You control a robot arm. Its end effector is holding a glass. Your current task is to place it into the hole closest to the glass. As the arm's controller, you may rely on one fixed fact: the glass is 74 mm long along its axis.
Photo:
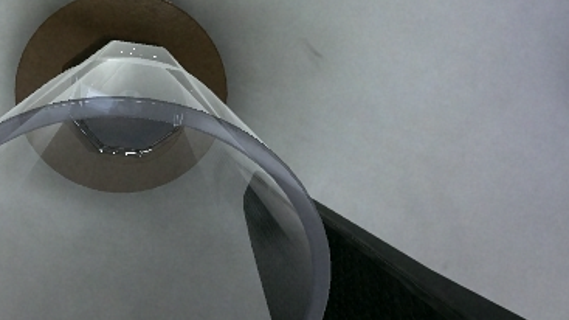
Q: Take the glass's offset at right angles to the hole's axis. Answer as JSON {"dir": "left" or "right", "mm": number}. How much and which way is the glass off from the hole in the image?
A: {"dir": "right", "mm": 3}
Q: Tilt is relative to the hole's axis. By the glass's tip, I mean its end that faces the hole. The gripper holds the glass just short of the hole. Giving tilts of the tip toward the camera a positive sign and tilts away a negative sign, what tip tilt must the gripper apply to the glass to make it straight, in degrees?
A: -1.9°
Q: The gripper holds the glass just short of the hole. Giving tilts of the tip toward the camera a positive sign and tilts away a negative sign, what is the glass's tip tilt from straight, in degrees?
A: +1.9°
